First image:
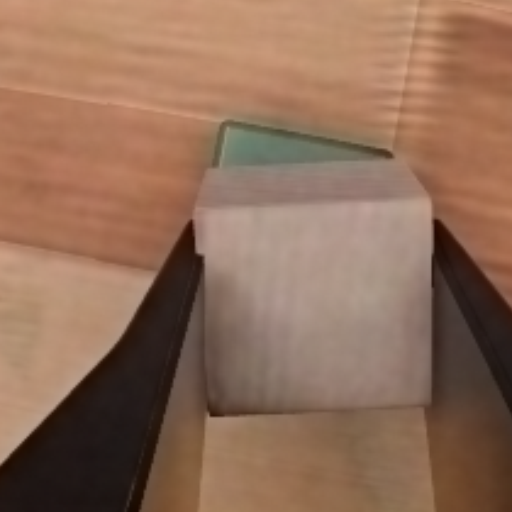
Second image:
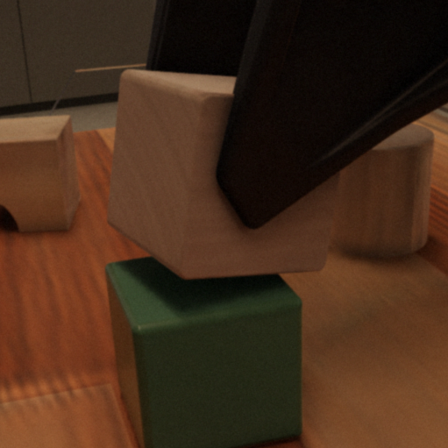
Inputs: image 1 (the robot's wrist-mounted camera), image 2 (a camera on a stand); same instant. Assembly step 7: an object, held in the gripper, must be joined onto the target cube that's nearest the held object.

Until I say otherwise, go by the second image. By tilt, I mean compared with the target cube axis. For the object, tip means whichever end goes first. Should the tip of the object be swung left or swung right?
It should be swung right.

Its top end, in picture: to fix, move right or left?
left

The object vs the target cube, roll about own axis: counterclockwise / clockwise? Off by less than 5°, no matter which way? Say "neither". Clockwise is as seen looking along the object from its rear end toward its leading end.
Counterclockwise

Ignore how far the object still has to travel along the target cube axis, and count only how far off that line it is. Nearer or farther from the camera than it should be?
farther

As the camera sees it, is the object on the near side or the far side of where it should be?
the far side

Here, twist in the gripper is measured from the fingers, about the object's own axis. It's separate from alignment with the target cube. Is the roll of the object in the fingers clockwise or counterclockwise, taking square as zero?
Counterclockwise

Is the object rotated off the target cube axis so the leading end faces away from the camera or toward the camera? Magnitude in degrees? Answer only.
Toward, 7°

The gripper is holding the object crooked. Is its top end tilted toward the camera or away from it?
away
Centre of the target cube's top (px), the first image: (291, 225)
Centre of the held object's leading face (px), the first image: (308, 254)
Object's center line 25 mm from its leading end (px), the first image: (315, 305)
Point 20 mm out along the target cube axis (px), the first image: (291, 229)
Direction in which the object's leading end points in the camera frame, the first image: [0.04, -0.31, 0.95]
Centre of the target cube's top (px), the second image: (196, 278)
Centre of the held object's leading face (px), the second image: (210, 248)
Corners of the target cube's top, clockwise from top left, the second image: (102, 260), (249, 237), (306, 299), (131, 329)
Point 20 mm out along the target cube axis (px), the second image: (191, 172)
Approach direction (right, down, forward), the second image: [0.08, 0.91, 0.40]
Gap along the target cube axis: 3.9 mm
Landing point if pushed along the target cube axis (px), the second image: (211, 267)
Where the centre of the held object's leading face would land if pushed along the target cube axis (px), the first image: (308, 253)

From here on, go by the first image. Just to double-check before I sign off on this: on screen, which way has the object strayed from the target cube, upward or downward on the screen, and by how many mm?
Downward, 4.4 mm

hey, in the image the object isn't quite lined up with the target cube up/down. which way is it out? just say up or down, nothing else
down
